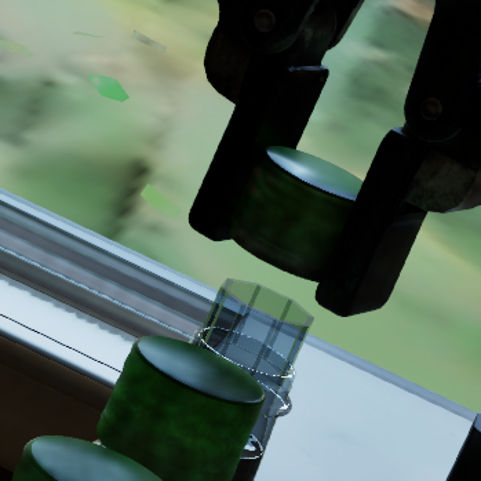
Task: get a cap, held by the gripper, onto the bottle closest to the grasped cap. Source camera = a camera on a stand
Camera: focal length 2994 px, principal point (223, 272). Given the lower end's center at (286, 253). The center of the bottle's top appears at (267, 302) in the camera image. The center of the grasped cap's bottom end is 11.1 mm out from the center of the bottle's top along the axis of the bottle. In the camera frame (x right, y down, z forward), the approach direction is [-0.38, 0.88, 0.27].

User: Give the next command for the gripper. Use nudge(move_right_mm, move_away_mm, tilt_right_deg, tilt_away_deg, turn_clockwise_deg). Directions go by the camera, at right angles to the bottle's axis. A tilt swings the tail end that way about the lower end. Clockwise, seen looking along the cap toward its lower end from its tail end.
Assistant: nudge(0.5, 2.0, -1, 0, 0)
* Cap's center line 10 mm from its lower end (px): (306, 209)
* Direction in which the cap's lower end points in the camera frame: [-0.39, 0.88, 0.27]
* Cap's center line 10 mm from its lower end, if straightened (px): (306, 208)
